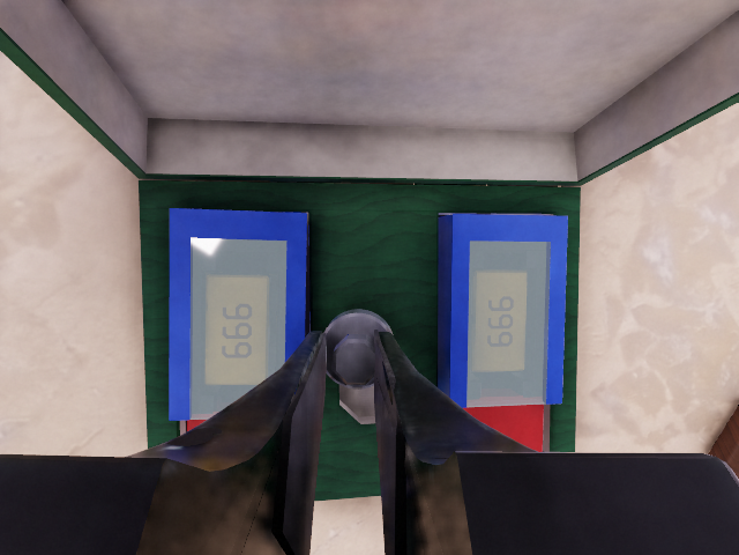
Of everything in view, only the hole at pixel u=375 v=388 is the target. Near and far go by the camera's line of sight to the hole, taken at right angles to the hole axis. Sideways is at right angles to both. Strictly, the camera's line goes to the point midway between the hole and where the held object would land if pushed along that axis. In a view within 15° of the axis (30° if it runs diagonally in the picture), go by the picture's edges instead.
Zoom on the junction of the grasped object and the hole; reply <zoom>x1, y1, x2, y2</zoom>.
<zoom>200, 200, 540, 540</zoom>
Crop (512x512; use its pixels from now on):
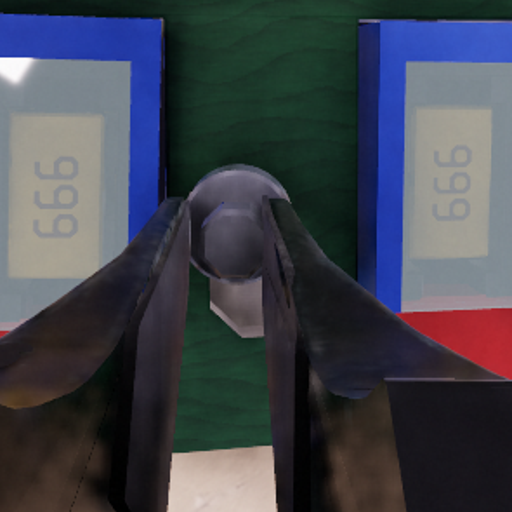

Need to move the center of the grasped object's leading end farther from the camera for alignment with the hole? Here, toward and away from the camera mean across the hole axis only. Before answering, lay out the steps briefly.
Leading end at (238, 217), hole at (264, 283)
Gap along the axis ≈ 12.6 mm
Pushed straight in, it lands at (232, 207)
Its miss has a component of 81.9 px closer to the camera
Scale that way ≈ 3.74 px/mm
Offset = 81.9 / 3.74 = 21.9 mm
Answer: yes

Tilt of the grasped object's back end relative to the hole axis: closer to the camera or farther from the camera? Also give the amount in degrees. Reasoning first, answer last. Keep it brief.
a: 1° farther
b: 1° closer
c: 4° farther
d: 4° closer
Leading end at (238, 217)
20 mm back along its center line: (236, 236)
If it were straight, that would be at (249, 236)
The difference has a component of 6.7 px closer to the camera
At about 4.61 px/mm, that's 6.7 / 4.61 = 1.5 mm
Its back end leans asin(1.5 / 20) = 4° that way, so its leading end points farther from the camera
Answer: d

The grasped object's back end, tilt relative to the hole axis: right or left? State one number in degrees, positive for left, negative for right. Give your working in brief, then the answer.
Leading end at (238, 217)
20 mm back along its center line: (236, 236)
If it were straight, that would be at (249, 236)
The difference has a component of 11.9 px left
At about 4.74 px/mm, that's 11.9 / 4.74 = 2.5 mm
Its back end leans asin(2.5 / 20) = 7° that way, so its leading end points right
Answer: +7

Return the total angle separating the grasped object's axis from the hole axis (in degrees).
8
